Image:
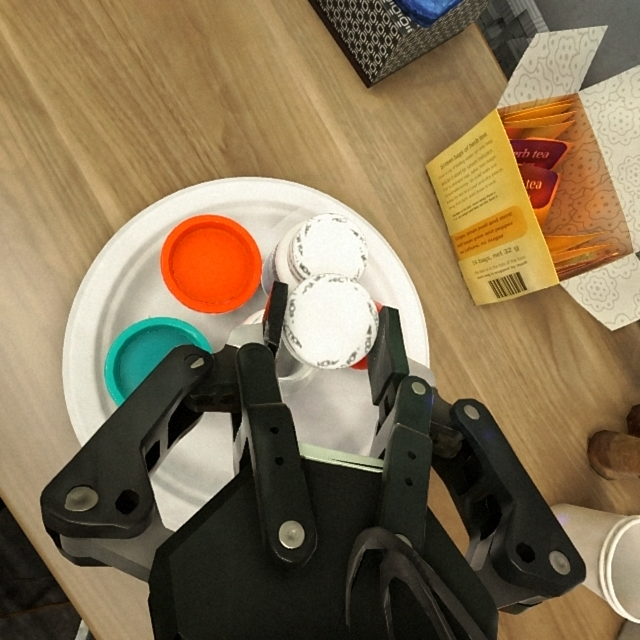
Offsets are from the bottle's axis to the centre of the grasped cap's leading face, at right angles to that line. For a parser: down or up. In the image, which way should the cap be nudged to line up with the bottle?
down
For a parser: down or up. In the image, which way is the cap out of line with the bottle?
up
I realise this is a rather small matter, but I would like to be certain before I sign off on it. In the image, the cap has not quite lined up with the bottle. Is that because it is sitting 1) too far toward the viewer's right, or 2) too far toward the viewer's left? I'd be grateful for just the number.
1
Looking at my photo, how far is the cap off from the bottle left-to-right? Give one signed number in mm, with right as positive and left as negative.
+11 mm
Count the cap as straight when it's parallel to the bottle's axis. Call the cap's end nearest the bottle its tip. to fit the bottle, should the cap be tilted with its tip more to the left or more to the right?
left
